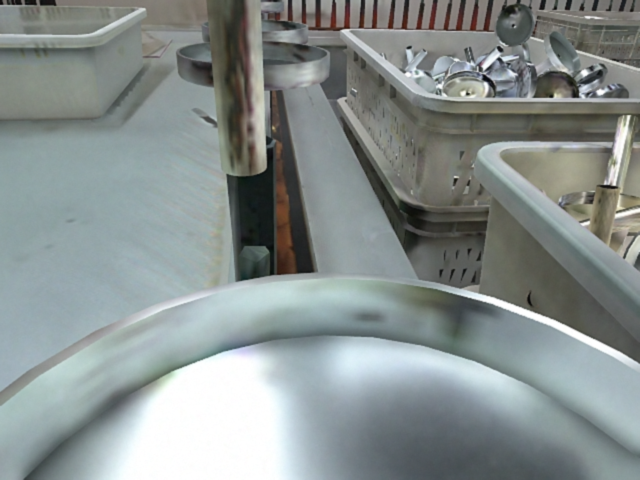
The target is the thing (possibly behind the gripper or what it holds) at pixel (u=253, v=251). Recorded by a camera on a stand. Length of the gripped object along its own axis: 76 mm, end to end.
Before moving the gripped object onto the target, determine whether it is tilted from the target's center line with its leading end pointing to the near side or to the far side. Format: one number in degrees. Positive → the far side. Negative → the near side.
+2

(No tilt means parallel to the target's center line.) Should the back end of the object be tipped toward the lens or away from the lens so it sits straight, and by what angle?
Away from the lens, 2°

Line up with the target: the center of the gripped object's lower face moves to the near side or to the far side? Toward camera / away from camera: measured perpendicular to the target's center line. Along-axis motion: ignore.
Near side

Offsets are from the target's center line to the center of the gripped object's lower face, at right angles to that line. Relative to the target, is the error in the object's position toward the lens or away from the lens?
Away from the lens

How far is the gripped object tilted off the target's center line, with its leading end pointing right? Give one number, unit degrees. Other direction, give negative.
+1

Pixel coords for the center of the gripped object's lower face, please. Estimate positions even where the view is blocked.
(244, 167)

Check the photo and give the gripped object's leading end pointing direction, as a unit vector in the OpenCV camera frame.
[-0.02, 0.86, 0.52]

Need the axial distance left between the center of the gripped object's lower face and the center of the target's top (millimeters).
22

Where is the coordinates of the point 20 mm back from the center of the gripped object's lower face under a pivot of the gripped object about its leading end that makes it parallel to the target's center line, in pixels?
(240, 92)

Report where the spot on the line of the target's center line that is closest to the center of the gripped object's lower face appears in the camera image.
(250, 177)

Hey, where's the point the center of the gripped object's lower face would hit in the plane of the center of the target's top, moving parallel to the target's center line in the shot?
(247, 238)
